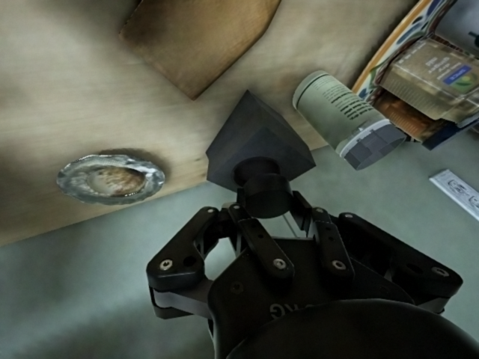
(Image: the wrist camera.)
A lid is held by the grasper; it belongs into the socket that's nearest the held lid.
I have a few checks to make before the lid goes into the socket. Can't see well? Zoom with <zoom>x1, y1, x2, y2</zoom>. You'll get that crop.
<zoom>210, 140, 310, 240</zoom>
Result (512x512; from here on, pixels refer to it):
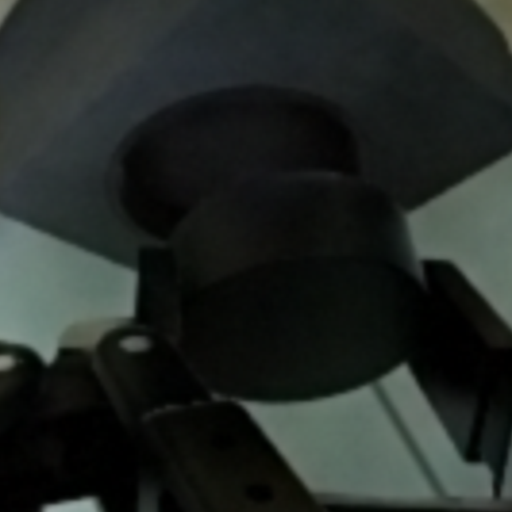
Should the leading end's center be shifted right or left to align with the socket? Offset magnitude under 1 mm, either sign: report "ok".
left
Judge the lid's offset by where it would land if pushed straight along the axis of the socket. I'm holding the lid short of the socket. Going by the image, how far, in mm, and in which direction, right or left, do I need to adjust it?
8 mm, left
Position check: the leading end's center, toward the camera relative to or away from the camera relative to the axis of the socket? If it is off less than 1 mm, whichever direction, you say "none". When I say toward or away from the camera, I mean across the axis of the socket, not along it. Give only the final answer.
away
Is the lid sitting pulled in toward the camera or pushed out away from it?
Pushed out away from the camera, 3 mm.
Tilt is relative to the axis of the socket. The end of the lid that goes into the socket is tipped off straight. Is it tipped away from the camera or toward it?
away
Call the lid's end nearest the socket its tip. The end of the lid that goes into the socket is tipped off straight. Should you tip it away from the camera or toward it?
toward
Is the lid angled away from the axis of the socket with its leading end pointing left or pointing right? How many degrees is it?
left, 1.1°
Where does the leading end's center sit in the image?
[284, 256]
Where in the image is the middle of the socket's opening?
[237, 182]
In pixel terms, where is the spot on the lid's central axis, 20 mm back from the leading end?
[299, 339]
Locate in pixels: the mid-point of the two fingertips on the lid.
[286, 293]
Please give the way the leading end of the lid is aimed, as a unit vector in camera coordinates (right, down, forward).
[-0.03, -0.73, 0.68]
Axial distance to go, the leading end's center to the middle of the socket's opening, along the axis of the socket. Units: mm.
18 mm
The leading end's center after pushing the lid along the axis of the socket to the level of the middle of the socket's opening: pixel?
[274, 186]
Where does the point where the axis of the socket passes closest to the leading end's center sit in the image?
[245, 252]
